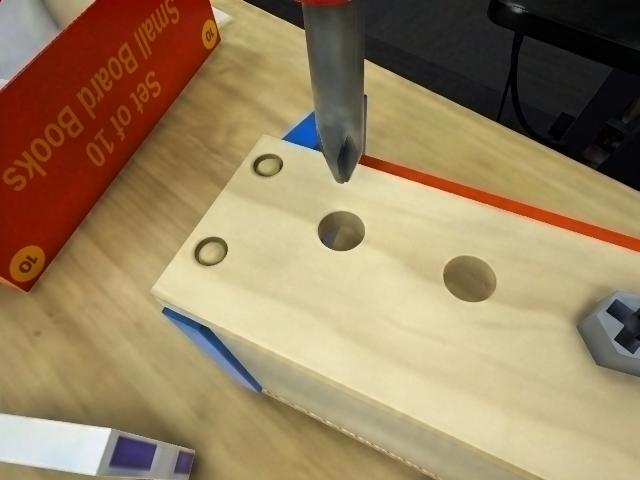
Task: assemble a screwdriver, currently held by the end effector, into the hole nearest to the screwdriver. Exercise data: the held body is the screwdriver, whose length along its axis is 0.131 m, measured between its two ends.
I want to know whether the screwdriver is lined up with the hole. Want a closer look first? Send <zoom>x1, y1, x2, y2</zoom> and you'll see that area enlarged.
<zoom>230, 30, 470, 270</zoom>
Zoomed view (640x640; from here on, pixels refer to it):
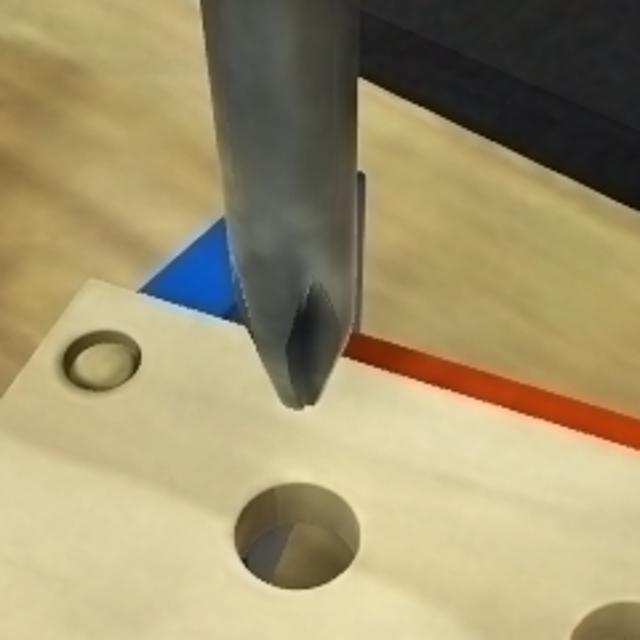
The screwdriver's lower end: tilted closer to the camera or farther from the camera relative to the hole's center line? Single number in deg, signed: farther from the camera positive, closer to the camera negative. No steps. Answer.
1
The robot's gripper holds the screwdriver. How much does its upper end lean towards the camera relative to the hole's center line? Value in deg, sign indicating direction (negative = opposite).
1
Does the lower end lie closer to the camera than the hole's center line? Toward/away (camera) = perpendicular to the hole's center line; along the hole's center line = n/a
Yes
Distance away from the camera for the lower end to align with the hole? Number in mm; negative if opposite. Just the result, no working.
1
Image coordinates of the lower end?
[300, 394]
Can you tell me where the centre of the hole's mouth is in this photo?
[297, 533]
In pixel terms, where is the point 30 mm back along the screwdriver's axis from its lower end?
[287, 138]
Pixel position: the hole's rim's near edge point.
[299, 588]
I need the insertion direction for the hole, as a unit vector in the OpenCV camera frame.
[0.07, 0.51, 0.86]
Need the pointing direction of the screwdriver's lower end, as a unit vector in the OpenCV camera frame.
[0.08, 0.50, 0.86]
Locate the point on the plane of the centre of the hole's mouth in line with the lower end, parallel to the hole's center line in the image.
[304, 543]
